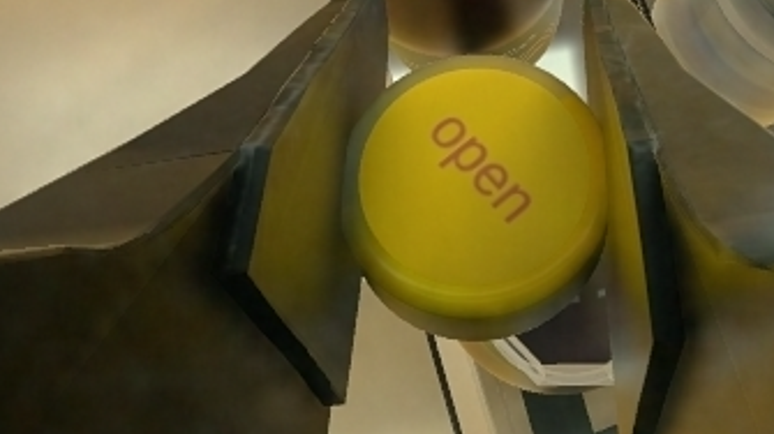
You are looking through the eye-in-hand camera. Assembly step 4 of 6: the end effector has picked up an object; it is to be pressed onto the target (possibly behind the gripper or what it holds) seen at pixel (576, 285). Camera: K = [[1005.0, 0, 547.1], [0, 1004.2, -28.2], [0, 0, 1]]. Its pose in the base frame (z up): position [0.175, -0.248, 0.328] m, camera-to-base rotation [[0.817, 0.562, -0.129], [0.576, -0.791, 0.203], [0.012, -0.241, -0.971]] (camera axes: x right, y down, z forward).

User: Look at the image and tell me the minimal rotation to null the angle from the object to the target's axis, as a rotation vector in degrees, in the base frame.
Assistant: [16, 11, 0]
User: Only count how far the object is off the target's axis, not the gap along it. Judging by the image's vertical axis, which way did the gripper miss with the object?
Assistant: Up
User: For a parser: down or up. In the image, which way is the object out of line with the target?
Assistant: up
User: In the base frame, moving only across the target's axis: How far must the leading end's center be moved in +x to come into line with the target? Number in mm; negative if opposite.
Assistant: 16
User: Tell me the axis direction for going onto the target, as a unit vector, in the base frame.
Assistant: [0.00, 0.00, -1.00]
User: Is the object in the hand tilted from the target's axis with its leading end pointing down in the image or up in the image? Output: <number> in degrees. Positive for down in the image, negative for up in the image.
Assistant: 19
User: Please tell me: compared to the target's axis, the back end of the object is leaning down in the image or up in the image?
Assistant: up
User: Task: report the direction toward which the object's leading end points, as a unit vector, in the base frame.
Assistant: [0.19, -0.27, -0.94]
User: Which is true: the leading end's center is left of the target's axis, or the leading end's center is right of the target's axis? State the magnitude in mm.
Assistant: 13 mm left
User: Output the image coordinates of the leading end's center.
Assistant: [480, 209]
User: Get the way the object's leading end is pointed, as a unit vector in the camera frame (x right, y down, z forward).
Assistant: [-0.01, 0.55, 0.84]
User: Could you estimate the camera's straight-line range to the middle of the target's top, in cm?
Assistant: 14.1 cm
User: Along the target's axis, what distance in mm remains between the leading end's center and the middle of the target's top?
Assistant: Unclear from nearly end-on: probably 5 to 20 mm. A side view would help.
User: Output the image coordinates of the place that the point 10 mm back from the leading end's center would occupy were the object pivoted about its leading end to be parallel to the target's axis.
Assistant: [475, 208]
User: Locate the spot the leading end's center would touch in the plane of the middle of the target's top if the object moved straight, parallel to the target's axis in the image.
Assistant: [483, 210]
